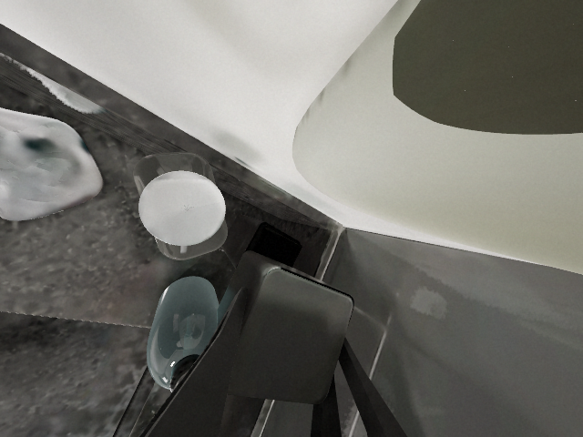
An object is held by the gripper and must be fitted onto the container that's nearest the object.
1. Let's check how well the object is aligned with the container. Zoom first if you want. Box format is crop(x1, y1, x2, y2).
crop(150, 150, 360, 360)
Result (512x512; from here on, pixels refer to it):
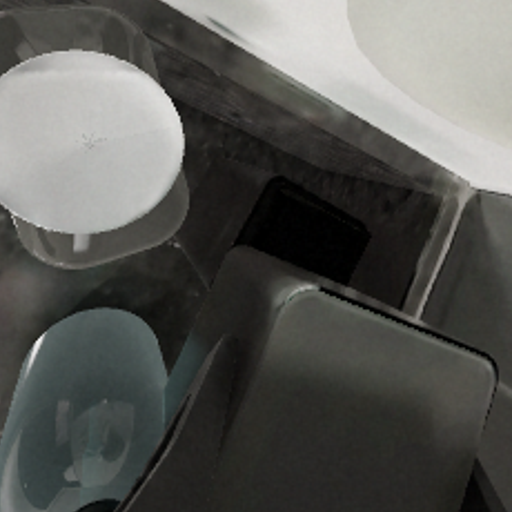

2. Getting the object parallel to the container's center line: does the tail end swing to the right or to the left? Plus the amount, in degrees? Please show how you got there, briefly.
Leading end at (273, 345)
50 mm back along its center line: (313, 396)
If it were straight, that would be at (329, 417)
The difference has a component of 14.8 px to the left
At about 3.05 px/mm, that's 14.8 / 3.05 = 4.9 mm
Its tail end leans asin(4.9 / 50) = 6° that way, so its leading end points to the right
So: Right, 6 degrees

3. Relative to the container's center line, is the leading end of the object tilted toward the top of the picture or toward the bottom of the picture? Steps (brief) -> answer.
Leading end at (273, 345)
50 mm back along its center line: (313, 396)
If it were straight, that would be at (329, 417)
The difference has a component of 24.3 px toward the top of the picture
At about 2.97 px/mm, that's 24.3 / 2.97 = 8.2 mm
Its tail end leans asin(8.2 / 50) = 9° that way, so its leading end points toward the bottom of the picture
So: Down

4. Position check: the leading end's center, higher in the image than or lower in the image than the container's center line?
Lower

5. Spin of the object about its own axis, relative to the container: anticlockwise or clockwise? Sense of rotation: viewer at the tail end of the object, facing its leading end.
Anticlockwise

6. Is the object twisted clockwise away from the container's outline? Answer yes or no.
No

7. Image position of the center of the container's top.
(302, 262)

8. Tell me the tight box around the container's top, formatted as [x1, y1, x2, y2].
[218, 180, 373, 337]

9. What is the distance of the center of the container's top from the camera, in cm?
22.6 cm

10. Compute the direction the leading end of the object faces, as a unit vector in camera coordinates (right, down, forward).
[-0.40, 0.06, 0.92]

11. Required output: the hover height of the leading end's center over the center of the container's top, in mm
30.5 mm

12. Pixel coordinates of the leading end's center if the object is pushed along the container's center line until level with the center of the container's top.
(250, 316)
